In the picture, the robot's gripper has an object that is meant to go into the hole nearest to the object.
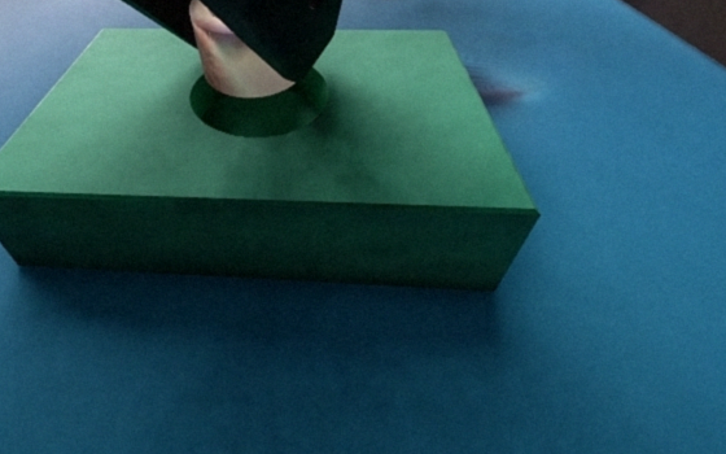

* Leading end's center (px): (255, 64)
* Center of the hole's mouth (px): (260, 90)
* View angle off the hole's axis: 55 degrees
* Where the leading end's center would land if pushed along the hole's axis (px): (255, 68)

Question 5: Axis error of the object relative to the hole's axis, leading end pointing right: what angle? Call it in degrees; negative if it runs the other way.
4

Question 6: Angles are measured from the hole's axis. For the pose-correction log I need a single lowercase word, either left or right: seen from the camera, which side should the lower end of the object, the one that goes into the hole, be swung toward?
left

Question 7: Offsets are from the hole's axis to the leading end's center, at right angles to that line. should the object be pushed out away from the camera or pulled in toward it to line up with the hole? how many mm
pulled in toward the camera, 8.2 mm

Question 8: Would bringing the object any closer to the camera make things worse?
No

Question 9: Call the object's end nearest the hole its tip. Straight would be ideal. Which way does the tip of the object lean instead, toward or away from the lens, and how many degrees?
Away from the lens, 4°

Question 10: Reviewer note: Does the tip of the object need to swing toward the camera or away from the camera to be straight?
The tip needs to swing 4° toward the camera.
